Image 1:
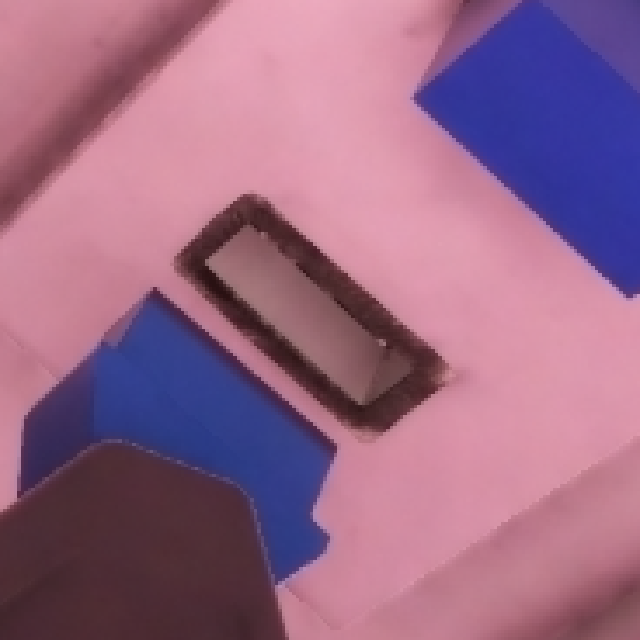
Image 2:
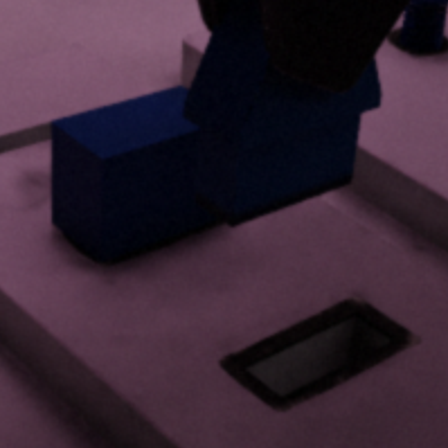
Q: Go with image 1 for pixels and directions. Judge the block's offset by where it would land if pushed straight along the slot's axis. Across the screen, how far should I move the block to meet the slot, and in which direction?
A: 3.3 mm to the right
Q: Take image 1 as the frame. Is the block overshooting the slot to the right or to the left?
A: left
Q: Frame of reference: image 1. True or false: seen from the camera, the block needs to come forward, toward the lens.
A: False
